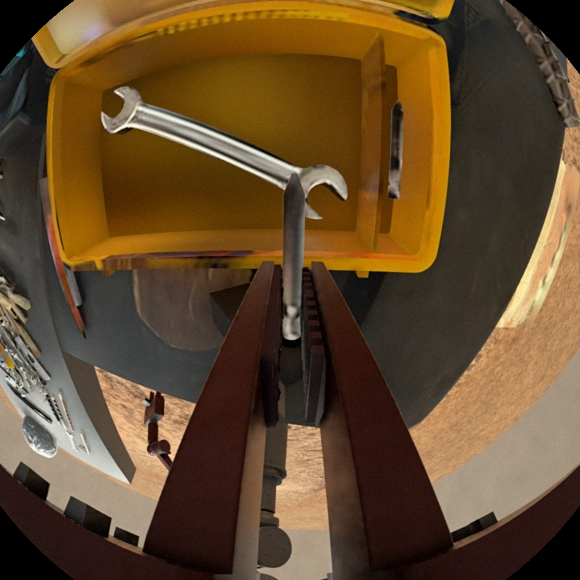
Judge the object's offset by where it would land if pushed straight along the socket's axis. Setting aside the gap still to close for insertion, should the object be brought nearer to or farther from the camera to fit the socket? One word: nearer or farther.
farther
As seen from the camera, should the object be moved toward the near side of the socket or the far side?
far
